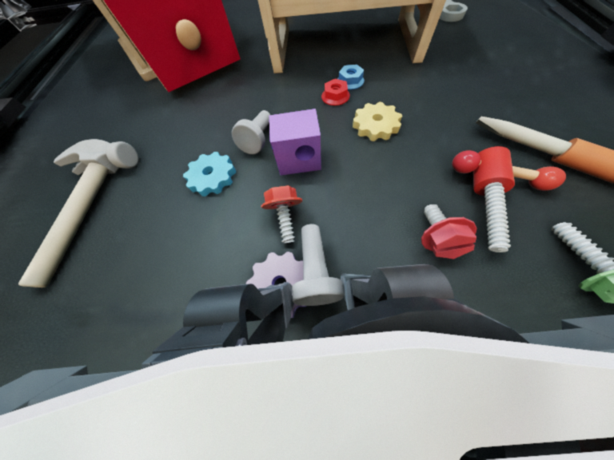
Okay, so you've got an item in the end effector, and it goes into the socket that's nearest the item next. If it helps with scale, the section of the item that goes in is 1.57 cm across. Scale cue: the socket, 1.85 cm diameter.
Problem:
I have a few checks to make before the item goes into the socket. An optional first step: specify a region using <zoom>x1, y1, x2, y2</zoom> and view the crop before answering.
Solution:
<zoom>200, 120, 400, 320</zoom>
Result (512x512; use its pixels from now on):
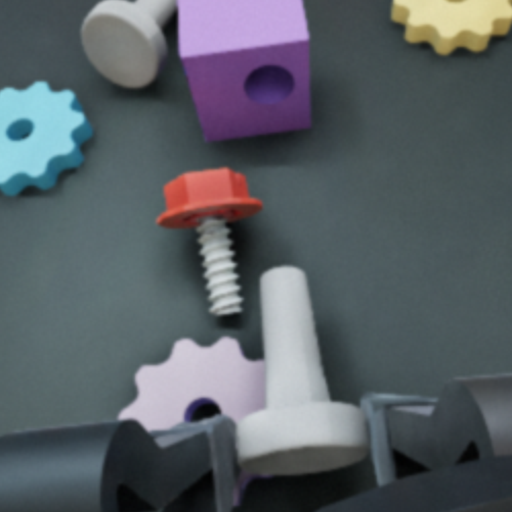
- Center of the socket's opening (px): [269, 85]
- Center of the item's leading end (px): [282, 278]
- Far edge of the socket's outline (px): [271, 103]
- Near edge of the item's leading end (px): [281, 266]
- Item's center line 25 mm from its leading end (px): [291, 352]
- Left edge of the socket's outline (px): [244, 89]
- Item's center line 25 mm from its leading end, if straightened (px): [292, 356]
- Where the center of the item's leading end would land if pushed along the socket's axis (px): [260, 95]

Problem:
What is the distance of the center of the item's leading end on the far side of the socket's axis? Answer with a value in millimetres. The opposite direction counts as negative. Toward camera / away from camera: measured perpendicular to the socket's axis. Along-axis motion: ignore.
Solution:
4.1

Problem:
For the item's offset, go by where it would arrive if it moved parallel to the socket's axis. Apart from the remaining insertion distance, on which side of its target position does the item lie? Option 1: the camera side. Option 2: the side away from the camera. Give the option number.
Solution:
2

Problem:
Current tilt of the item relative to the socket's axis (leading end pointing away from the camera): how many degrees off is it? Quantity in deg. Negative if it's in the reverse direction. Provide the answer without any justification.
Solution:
7

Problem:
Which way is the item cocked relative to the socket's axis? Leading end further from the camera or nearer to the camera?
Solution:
Further

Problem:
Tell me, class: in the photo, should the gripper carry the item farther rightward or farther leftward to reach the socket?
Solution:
It should carry it farther rightward.

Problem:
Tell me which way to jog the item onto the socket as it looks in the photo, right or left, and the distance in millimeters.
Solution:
Right, 3.7 millimeters
